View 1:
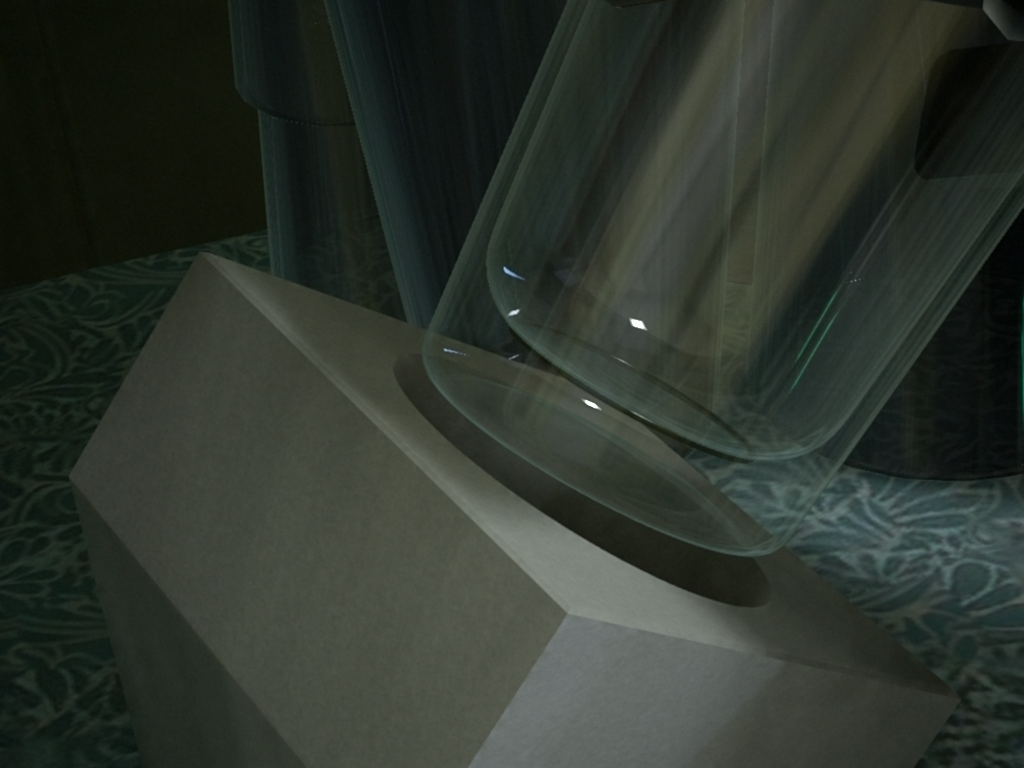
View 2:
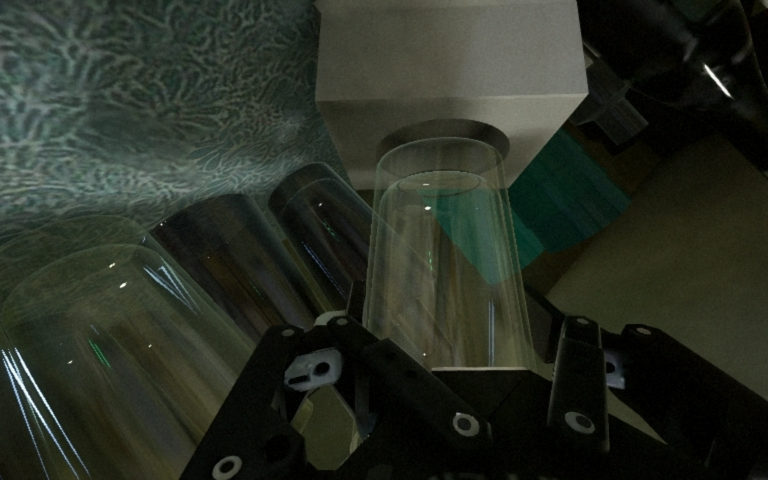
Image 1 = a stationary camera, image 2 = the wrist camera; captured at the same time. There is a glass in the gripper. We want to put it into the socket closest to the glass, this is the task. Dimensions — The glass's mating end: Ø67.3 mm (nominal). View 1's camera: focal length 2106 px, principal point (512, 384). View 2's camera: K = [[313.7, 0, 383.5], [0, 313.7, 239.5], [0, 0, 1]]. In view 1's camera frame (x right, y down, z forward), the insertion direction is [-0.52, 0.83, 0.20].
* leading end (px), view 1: (594, 459)
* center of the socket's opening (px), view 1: (583, 475)
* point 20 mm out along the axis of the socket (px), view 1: (653, 367)
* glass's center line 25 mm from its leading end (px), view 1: (671, 318)
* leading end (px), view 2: (437, 162)
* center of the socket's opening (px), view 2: (440, 156)
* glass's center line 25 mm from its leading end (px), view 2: (438, 208)
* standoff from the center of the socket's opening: 0.0025 m
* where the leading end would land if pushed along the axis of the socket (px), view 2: (437, 157)
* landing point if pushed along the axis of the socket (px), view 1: (585, 473)
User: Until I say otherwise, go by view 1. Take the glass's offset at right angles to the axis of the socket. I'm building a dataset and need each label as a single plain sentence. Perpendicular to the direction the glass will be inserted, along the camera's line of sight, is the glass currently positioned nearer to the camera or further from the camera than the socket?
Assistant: It is positioned further from the camera.
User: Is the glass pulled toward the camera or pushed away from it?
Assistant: pushed
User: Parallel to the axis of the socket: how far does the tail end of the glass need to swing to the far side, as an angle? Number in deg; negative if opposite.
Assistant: -1
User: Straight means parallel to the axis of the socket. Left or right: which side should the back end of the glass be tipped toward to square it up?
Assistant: Right
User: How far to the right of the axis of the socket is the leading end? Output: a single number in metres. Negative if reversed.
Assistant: 0.0000
